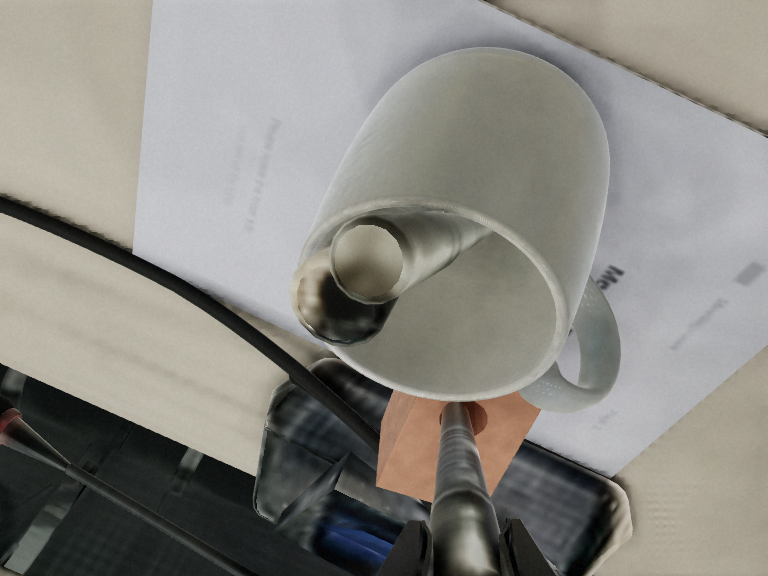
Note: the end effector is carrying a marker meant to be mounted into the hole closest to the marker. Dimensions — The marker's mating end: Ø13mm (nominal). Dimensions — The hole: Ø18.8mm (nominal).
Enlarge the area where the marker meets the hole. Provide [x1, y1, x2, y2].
[350, 340, 560, 550]
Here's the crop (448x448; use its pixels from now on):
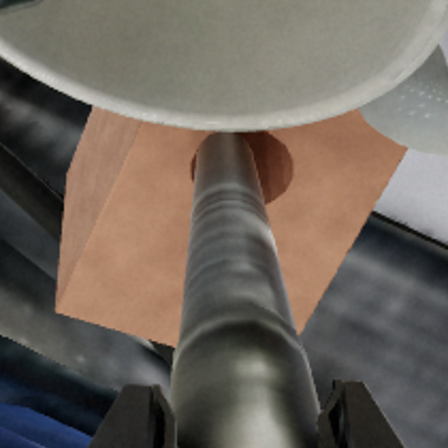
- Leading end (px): (224, 152)
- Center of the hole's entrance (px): (242, 169)
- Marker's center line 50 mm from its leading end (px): (233, 282)
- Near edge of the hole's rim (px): (239, 127)
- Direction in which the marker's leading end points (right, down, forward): [0.07, -0.21, 0.97]
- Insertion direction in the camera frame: [0.05, -0.48, 0.88]
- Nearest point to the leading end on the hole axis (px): (243, 183)
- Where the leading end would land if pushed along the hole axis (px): (223, 139)

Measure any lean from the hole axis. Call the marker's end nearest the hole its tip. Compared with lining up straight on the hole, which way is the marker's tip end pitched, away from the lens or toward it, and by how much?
Away from the lens, 17°

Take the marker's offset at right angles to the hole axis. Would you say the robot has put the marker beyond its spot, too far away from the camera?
No

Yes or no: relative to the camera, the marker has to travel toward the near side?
No
